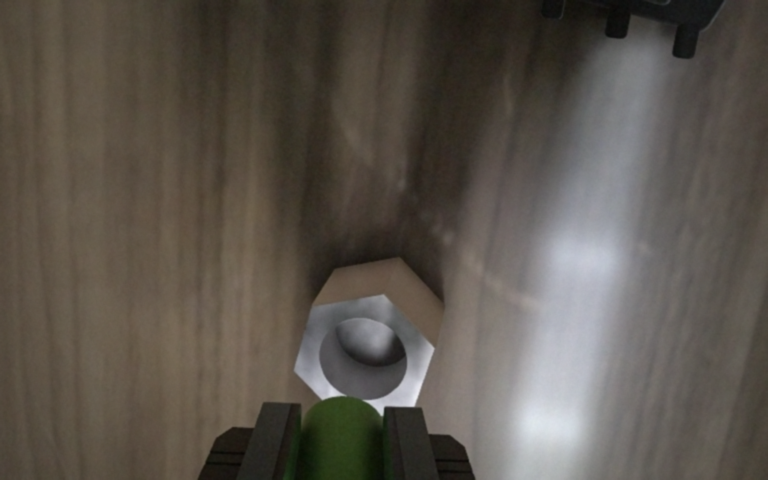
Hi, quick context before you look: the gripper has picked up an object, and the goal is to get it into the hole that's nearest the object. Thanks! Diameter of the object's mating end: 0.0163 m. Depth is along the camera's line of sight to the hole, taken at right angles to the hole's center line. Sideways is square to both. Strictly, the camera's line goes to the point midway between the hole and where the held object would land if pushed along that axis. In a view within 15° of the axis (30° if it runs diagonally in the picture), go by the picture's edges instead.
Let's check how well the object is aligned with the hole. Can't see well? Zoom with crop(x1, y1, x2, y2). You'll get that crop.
crop(210, 240, 450, 480)
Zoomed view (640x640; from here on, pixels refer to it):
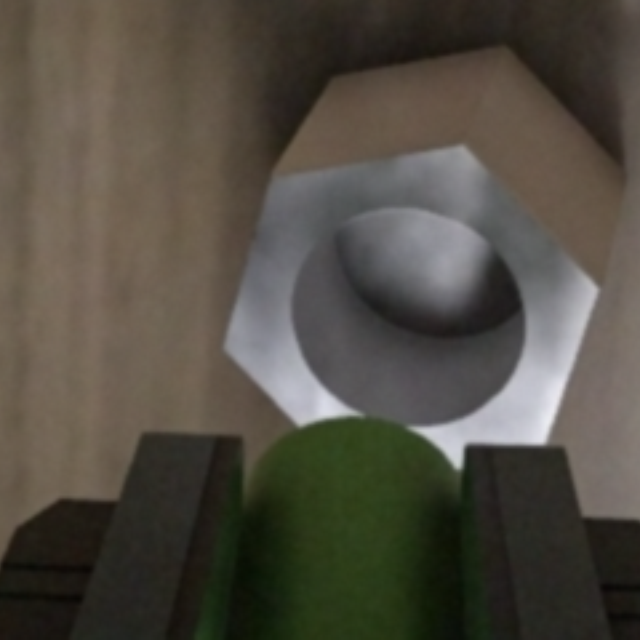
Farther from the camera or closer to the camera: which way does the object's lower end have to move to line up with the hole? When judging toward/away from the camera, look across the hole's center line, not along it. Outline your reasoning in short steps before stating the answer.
Leading end at [354, 507], hole at [407, 319]
Gap along the axis ≈ 20.9 mm
Pushed straight in, it lands at [405, 378]
Its miss has a component of 56.0 px farther from the camera
Scale that way ≈ 11.26 px/mm
Offset = 56.0 / 11.26 = 5.0 mm
So: closer
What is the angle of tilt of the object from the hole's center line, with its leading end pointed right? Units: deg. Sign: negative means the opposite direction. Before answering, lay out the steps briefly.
Leading end at [354, 507]
10 mm back along its center line: [349, 599]
If it were straight, that would be at [325, 581]
The difference has a component of 28.7 px right
At about 14.87 px/mm, that's 28.7 / 14.87 = 1.9 mm
Its back end leans asin(1.9 / 10) = 11° that way, so its leading end points left
So: -11
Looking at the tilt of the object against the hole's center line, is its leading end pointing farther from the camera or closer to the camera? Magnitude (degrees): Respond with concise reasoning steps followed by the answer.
Leading end at [354, 507]
10 mm back along its center line: [349, 599]
If it were straight, that would be at [325, 581]
The difference has a component of 9.1 px farther from the camera
At about 12.84 px/mm, that's 9.1 / 12.84 = 0.7 mm
Its back end leans asin(0.7 / 10) = 4° that way, so its leading end points closer to the camera
So: closer, 4°
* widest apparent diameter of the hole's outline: 238 px
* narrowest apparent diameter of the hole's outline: 213 px
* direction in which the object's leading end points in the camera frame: [-0.01, -0.41, 0.91]
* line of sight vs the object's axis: 37°
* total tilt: 12°
